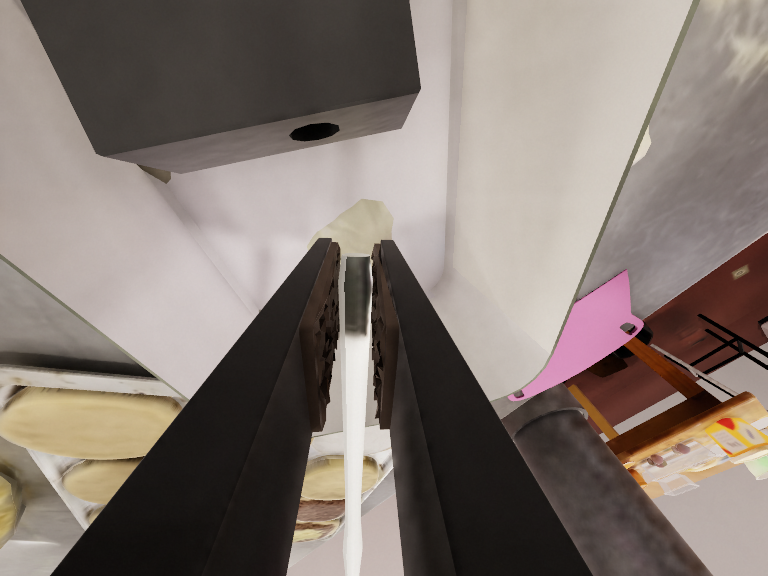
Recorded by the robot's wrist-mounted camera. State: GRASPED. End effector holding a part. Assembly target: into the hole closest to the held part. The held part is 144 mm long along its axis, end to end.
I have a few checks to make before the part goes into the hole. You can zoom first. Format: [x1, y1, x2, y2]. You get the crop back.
[200, 90, 490, 380]
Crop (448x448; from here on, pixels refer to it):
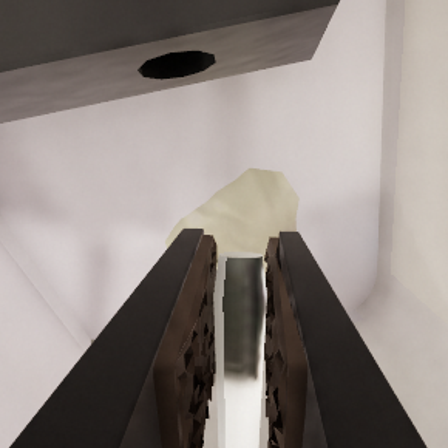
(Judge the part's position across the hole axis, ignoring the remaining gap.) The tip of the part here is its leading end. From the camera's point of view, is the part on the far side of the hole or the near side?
The far side
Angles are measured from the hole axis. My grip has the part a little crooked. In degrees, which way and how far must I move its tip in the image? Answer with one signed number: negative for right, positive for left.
14°
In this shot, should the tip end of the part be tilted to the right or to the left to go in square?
It should be tilted to the left.
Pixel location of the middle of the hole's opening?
(177, 66)
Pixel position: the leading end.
(241, 254)
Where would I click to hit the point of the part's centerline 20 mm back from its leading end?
(239, 358)
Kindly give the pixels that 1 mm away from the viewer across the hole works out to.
2.2
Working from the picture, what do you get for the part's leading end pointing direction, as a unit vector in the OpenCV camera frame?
[0.04, -0.96, -0.26]
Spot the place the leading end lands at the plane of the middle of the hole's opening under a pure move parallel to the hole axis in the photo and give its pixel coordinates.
(195, 66)
